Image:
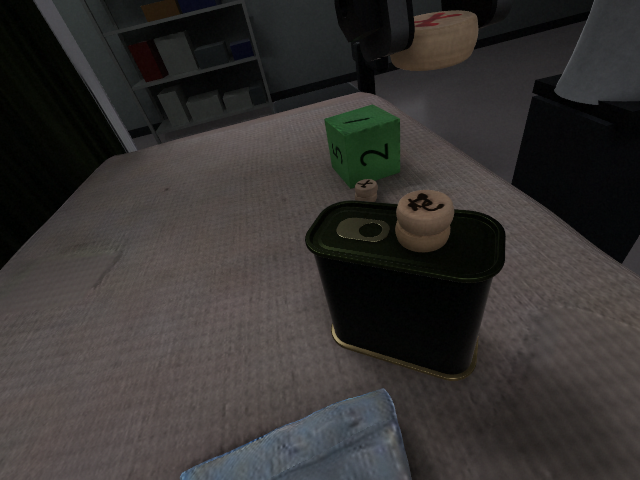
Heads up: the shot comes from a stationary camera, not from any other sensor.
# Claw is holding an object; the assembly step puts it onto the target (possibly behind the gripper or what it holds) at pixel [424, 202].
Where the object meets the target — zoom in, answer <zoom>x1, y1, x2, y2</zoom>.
<zoom>270, 0, 640, 370</zoom>
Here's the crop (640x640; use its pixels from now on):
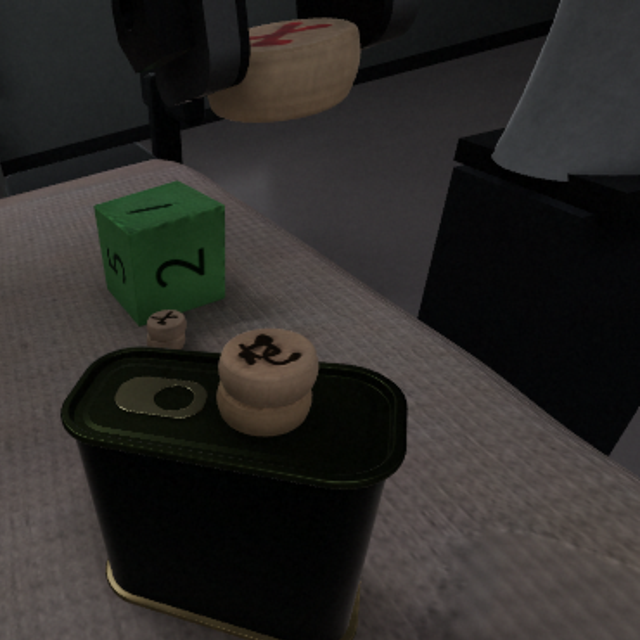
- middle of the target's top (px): [267, 350]
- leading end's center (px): [277, 102]
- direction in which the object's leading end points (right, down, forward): [0.17, 0.71, 0.68]
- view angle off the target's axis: 55.7°
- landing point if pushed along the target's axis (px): [267, 365]
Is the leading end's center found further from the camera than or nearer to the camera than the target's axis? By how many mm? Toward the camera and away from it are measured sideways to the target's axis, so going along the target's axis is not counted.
6.8 mm nearer
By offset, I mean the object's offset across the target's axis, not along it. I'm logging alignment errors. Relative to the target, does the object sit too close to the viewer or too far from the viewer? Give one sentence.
It sits too close to the viewer.
